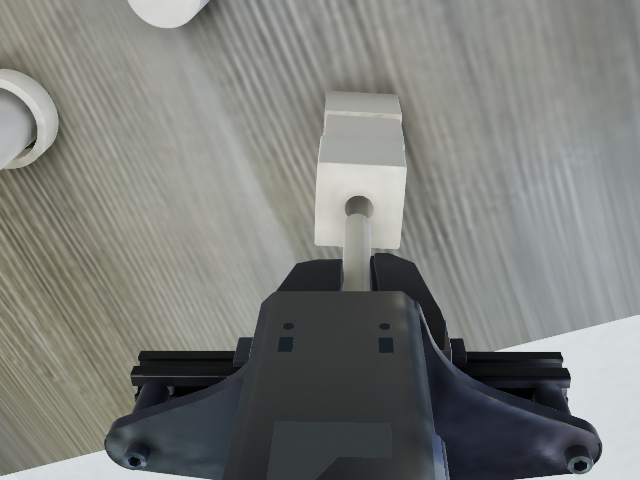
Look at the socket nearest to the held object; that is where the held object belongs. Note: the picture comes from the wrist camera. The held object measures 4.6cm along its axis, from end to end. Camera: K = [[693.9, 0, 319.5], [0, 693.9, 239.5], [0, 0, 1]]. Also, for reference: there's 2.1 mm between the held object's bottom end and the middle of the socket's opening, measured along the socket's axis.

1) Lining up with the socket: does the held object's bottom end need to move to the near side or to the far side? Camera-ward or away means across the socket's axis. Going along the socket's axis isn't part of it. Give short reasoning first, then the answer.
Leading end at (357, 224), socket at (358, 208)
Gap along the axis ≈ 2.1 mm
Pushed straight in, it lands at (357, 221)
Its miss has a component of 12.8 px to the far side
Scale that way ≈ 2.7 px/mm
Offset = 12.8 / 2.7 = 4.7 mm
=> Near side
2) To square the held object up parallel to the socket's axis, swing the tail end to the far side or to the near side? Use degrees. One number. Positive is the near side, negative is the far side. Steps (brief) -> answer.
If it were straight, the held object would be seen about 27° from end-on
It's seen about 28° from end-on
Its tail end leans 28 - 27 = 1° to the far side, so its leading end points to the near side
=> +1
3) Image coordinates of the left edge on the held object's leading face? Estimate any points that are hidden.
(344, 224)
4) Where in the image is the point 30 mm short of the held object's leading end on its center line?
(356, 272)
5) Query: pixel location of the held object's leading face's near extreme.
(356, 212)
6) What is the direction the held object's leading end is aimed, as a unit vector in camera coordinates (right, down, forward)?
[0.05, -0.49, 0.87]
